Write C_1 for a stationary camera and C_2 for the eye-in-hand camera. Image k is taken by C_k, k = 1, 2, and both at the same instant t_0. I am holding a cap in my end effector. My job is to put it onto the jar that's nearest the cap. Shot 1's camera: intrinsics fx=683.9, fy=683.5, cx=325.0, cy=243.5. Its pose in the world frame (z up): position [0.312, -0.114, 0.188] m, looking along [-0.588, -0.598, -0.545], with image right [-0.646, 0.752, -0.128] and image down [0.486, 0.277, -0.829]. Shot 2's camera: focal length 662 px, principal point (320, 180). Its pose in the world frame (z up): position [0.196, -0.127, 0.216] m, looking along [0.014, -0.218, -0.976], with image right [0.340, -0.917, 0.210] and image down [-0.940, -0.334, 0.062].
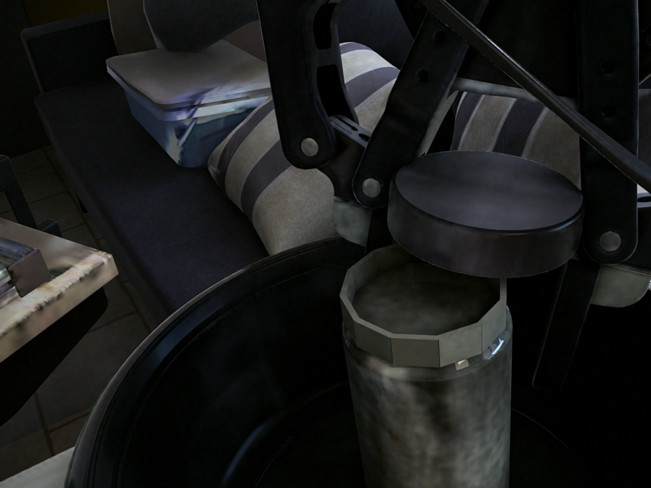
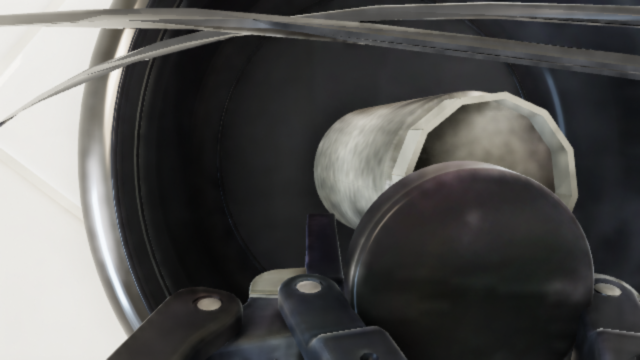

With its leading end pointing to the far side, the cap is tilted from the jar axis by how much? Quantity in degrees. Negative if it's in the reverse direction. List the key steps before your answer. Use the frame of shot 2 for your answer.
Leading end at (457, 274)
10 mm back along its center line: (474, 291)
If it were straight, that would be at (480, 285)
The difference has a component of 4.5 px to the near side
At about 5.12 px/mm, that's 4.5 / 5.12 = 0.9 mm
Its rear end leans asin(0.9 / 10) = 5° that way, so its leading end points to the far side
Answer: 5
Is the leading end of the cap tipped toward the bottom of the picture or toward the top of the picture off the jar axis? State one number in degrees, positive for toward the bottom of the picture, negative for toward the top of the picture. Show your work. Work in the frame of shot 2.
Leading end at (457, 274)
10 mm back along its center line: (474, 291)
If it were straight, that would be at (480, 285)
The difference has a component of 7.2 px toward the bottom of the picture
At about 5.59 px/mm, that's 7.2 / 5.59 = 1.3 mm
Its rear end leans asin(1.3 / 10) = 7° that way, so its leading end points toward the top of the picture
Answer: -7
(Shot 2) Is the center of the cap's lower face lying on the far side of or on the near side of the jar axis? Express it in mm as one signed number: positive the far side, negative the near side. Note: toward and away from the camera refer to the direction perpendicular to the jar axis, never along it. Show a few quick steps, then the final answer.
Shot 2: leading end at (457, 274), jar at (493, 186)
Shot 1: leading end at (480, 227), jar at (422, 284)
Let g be the gap along the axis, d the offset away from shot 2's camera, and s the offset downward in shot 2
s ≈ 18.8 mm
In shot 2 it looks -4.1 mm out along the axis: 0.46 g + 0.88 d - 0.13 s = -4.1
In shot 1 it looks 12.9 mm out along the axis: 0.8 g + 0.33 d + 0.51 s = 12.9
Solving: g = 6.3 mm, d = -5.2 mm
Answer: -5.2
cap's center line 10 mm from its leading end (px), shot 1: (486, 189)
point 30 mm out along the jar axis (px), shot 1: (415, 169)
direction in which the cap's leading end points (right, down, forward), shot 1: [-0.02, 0.86, 0.51]
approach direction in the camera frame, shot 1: [0.13, 0.83, 0.54]
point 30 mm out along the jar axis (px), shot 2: (580, 199)
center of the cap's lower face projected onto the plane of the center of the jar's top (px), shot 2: (444, 268)
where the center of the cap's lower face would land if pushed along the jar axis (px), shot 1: (480, 249)
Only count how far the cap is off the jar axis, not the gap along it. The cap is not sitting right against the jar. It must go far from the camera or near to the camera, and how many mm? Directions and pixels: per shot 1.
Near to the camera, by 13.8 mm.
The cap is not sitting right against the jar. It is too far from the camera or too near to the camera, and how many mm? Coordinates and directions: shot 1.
Too far from the camera, by 13.8 mm.
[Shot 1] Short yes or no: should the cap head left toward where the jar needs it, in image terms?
Yes
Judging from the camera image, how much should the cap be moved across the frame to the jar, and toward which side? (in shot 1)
13.8 mm toward the left
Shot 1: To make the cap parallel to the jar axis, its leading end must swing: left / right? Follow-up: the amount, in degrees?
right, 8°
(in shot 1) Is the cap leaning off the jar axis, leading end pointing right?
no
